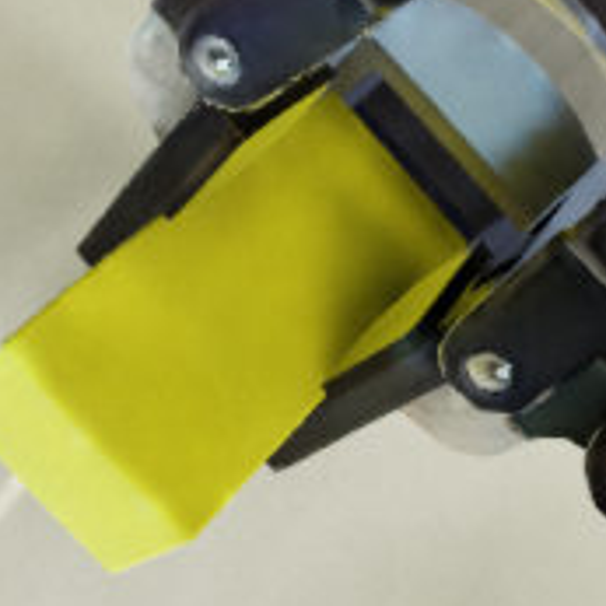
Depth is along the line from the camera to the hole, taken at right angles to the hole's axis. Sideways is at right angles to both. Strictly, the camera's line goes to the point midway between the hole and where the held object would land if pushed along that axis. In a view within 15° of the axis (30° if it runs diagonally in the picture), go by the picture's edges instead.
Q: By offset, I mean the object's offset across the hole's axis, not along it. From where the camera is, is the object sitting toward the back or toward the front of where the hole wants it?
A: back
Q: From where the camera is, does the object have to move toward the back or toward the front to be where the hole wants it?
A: front
